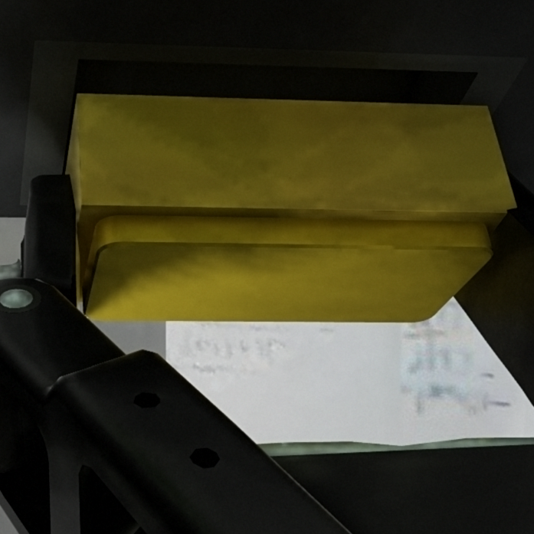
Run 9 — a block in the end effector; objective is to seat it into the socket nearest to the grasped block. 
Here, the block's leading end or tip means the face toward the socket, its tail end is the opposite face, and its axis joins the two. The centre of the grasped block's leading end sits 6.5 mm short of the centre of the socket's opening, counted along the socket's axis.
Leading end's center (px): (260, 157)
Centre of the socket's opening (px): (257, 136)
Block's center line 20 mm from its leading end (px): (276, 265)
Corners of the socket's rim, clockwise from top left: (78, 59), (478, 72), (402, 198), (59, 193)
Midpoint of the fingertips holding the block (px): (256, 206)
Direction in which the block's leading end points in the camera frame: [-0.04, -0.87, 0.49]
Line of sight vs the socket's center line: 50°
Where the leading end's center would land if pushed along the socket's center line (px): (253, 127)
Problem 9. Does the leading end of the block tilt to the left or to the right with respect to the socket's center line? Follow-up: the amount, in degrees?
Right, 4°
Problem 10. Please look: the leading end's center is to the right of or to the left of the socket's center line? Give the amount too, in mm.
Left, 0.3 mm
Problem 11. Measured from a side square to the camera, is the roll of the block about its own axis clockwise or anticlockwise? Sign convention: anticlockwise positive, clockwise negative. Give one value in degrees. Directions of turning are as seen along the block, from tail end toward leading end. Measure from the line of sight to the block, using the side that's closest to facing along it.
-19
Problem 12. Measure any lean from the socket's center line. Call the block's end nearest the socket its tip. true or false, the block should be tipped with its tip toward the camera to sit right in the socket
false
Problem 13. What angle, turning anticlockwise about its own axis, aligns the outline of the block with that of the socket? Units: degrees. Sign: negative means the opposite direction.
-1
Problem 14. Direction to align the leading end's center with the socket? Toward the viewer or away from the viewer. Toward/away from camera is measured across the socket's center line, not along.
Away
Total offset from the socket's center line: 2.4 mm
